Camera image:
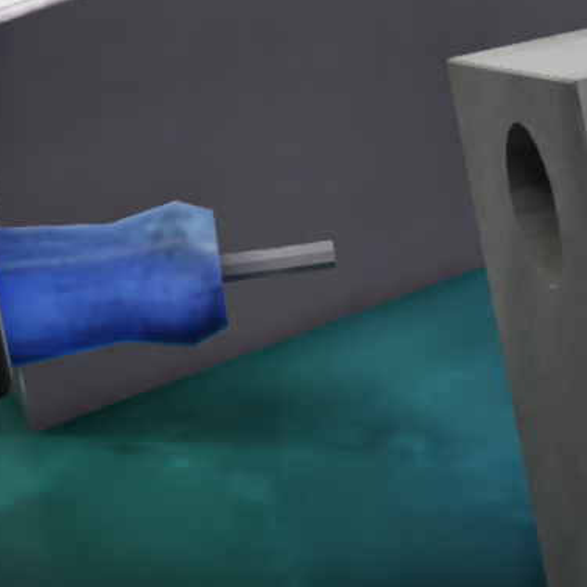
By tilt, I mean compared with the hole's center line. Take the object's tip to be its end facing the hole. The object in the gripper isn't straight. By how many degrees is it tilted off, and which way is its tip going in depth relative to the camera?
9°, tip toward the camera

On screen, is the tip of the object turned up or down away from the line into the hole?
down
